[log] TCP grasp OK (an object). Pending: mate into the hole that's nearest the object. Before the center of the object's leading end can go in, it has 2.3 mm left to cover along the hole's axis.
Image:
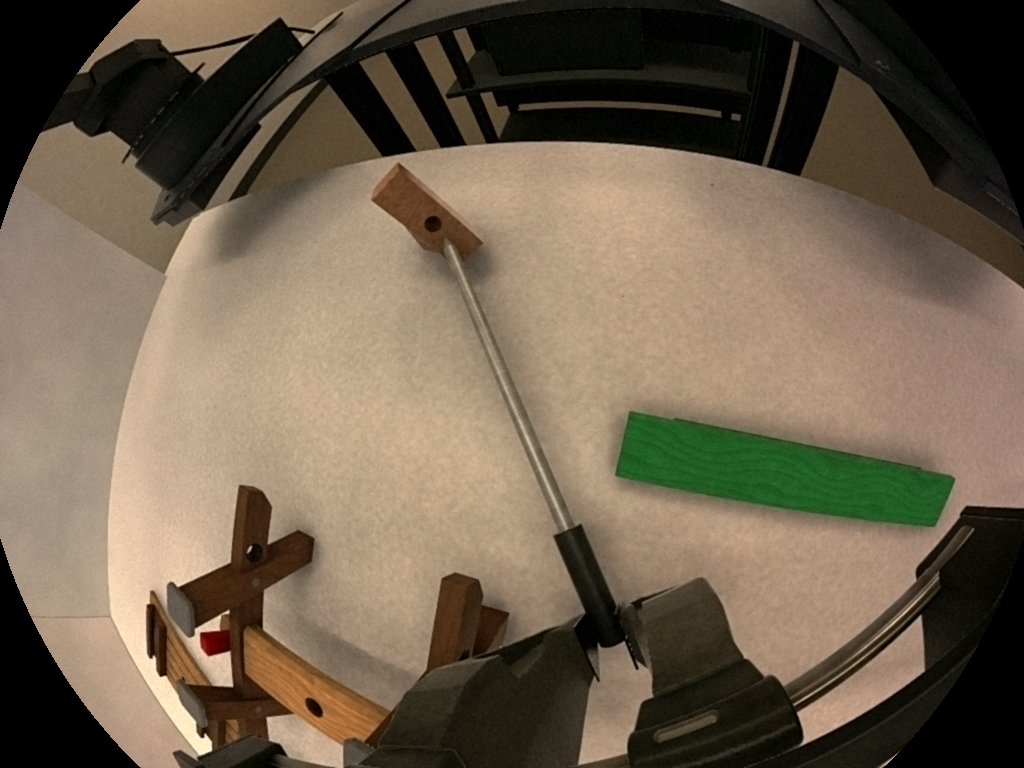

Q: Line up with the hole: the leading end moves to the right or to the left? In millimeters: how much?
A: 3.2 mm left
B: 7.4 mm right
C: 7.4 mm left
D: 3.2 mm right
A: A
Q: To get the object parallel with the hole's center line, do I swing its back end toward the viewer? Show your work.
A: If it were straight, the object would be seen about 21° from end-on
It's seen about 46° from end-on
Its back end leans 46 - 21 = 25° away from the viewer, so its leading end points toward the viewer
Answer: yes
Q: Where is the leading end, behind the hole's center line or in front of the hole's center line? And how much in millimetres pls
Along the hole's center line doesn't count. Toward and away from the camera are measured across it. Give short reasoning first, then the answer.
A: Leading end at (446, 239), hole at (433, 224)
Gap along the axis ≈ 2.3 mm
Pushed straight in, it lands at (445, 238)
Its miss has a component of 17.6 px away from the viewer
Scale that way ≈ 1.89 px/mm
Offset = 17.6 / 1.89 = 9.3 mm
Answer: behind, 9.3 mm
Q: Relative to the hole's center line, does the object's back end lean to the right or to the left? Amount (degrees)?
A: right, 1 degree
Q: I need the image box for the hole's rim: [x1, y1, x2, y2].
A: [424, 215, 441, 232]
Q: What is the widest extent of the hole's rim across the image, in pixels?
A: 18 px
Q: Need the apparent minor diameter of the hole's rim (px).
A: 16 px
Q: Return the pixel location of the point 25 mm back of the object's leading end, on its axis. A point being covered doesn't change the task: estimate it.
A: (461, 276)
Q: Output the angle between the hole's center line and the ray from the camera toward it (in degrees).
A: 18 degrees
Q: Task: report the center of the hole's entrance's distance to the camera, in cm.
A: 18.2 cm
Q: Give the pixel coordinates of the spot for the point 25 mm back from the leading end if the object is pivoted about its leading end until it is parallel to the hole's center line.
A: (453, 259)
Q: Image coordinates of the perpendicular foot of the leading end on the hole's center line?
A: (433, 225)
